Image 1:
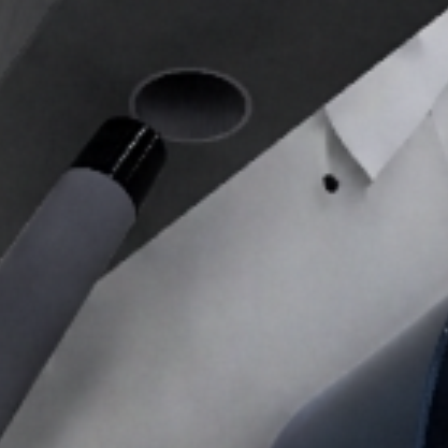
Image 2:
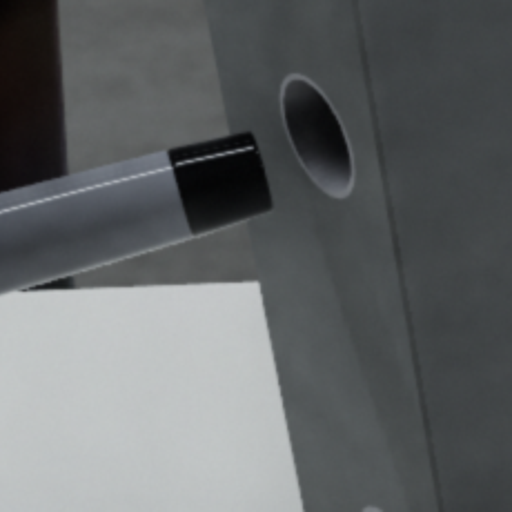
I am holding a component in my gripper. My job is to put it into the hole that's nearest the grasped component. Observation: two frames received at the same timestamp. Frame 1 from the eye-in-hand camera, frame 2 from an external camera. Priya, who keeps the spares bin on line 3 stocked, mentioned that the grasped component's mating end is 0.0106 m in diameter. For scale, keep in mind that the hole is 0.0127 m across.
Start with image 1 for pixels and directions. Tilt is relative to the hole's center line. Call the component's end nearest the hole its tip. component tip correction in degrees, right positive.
-21
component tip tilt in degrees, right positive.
21
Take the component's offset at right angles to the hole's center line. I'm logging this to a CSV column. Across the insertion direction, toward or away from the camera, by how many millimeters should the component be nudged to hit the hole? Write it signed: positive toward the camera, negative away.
1.5
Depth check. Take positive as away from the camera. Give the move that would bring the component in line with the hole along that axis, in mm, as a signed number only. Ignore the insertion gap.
-1.5
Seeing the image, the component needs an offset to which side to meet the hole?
The right
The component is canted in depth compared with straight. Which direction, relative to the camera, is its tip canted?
Away from the camera
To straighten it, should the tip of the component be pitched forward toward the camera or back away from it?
The tip should be pitched forward toward the camera.
